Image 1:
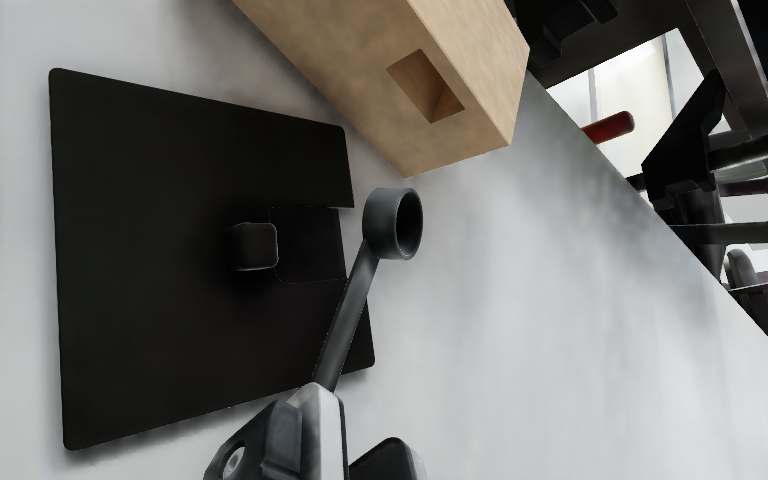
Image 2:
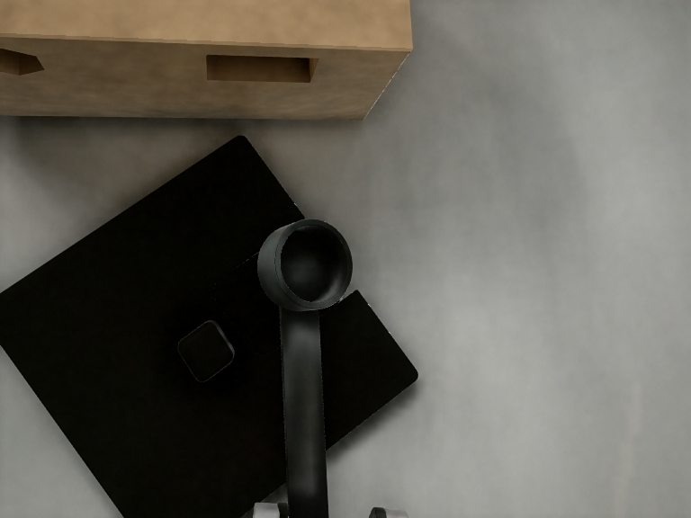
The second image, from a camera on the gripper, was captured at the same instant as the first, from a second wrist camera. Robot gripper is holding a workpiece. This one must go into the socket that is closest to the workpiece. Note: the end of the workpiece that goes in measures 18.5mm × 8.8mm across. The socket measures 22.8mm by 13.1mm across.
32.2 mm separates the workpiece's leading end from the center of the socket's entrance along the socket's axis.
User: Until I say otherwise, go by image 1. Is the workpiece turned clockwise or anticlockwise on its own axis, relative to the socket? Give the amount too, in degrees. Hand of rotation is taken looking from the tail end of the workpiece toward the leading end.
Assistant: clockwise, 20 deg
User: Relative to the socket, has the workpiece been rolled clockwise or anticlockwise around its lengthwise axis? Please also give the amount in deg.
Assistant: clockwise, 20 deg
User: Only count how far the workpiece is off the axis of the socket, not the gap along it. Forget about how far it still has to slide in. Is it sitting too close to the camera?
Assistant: No
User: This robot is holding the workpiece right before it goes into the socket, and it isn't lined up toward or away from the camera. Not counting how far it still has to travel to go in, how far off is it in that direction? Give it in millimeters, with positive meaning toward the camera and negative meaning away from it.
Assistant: -7.5 mm
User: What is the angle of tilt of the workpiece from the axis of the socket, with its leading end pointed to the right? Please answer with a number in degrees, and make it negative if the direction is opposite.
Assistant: 0
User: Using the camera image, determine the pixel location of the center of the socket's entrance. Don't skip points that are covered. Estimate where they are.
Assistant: (425, 89)
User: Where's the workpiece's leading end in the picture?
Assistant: (403, 194)
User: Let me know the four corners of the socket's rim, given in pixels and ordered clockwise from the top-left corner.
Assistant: (384, 68), (420, 47), (465, 109), (430, 124)
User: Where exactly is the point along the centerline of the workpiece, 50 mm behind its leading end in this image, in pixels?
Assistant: (342, 378)
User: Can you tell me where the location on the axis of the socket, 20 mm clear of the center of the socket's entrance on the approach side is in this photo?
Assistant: (407, 138)
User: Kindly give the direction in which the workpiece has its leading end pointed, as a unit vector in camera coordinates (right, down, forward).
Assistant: [0.28, -0.83, 0.47]
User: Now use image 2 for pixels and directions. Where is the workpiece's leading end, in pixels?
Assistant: (303, 221)
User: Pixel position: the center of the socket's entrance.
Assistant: (261, 69)
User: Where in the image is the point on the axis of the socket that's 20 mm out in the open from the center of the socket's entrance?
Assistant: (265, 161)
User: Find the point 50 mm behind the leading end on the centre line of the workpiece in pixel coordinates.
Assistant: (316, 461)
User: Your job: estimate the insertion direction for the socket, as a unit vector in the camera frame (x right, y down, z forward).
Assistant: [-0.05, -0.99, 0.11]
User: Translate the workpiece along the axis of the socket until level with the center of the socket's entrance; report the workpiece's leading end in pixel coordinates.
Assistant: (296, 76)
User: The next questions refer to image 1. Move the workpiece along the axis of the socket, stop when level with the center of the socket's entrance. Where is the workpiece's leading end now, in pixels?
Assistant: (431, 112)
